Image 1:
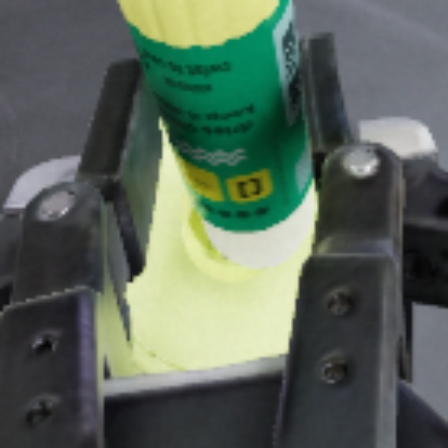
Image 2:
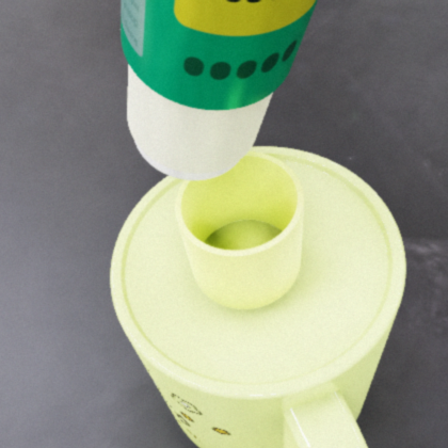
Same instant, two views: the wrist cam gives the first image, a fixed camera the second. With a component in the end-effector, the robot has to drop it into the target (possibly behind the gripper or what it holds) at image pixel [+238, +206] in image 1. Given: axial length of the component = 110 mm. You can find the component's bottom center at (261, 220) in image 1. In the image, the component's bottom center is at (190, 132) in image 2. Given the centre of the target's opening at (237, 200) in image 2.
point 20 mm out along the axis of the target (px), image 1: (241, 188)
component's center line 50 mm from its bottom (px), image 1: (235, 112)
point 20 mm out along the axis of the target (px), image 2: (231, 141)
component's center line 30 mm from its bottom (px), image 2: (213, 14)
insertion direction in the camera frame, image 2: [0.19, 0.44, 0.88]
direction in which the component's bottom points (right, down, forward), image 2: [-0.08, 0.34, 0.94]
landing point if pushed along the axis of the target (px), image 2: (202, 191)
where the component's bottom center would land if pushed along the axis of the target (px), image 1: (256, 236)
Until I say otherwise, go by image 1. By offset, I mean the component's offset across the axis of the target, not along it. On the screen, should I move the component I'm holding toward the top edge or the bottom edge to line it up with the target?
top
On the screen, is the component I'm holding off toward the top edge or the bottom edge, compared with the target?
bottom
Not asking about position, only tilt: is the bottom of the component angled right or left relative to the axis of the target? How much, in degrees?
right, 10°
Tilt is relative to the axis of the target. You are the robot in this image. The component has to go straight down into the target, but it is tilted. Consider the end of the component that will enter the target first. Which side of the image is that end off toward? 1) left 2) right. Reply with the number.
2
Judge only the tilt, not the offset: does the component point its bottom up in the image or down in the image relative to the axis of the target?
down
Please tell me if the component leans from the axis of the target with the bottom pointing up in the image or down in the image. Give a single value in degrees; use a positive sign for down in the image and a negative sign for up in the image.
+13
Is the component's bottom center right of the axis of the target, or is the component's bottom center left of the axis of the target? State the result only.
right
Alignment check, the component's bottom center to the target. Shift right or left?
left
